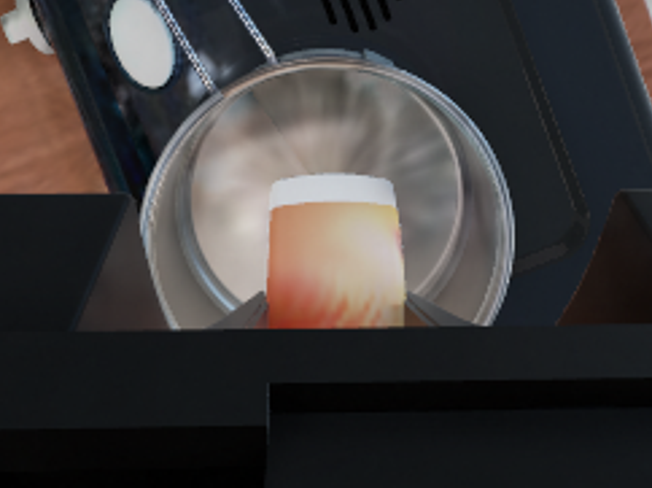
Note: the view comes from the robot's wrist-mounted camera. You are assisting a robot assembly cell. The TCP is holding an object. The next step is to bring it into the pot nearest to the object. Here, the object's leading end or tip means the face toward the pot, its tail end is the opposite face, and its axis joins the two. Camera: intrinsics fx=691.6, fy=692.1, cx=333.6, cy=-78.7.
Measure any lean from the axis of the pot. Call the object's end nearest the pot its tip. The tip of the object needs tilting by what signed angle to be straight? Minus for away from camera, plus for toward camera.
+4°
